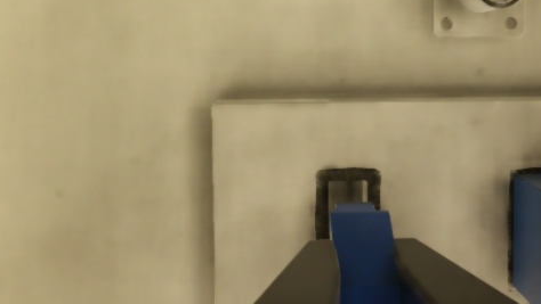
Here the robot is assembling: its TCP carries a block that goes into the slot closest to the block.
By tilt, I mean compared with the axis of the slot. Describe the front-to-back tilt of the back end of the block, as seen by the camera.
Leaning away from the camera
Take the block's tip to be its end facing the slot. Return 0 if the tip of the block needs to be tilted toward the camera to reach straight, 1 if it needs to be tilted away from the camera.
1
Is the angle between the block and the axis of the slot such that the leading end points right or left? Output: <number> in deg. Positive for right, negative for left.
1
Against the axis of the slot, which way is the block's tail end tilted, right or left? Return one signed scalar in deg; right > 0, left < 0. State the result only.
-1
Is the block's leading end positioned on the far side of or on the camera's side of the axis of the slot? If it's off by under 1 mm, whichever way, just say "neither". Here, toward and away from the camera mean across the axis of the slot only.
far side
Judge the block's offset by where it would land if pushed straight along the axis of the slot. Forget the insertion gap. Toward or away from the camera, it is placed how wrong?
Too far away from the camera
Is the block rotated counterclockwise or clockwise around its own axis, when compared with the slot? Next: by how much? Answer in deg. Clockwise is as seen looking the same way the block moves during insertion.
0°
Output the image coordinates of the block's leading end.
(354, 253)
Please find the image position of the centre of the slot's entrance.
(348, 232)
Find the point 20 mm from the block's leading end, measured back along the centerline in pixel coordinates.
(365, 300)
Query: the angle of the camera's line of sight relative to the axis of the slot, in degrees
15°
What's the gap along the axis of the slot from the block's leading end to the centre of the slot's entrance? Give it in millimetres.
Hard to tell from nearly end-on: probably 3 to 18 mm. A look from the side would settle it.
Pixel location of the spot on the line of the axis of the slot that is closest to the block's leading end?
(351, 243)
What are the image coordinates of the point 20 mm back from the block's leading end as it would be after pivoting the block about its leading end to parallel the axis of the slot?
(365, 291)
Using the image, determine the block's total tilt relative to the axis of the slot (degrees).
4°
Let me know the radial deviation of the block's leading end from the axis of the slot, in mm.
1.9 mm
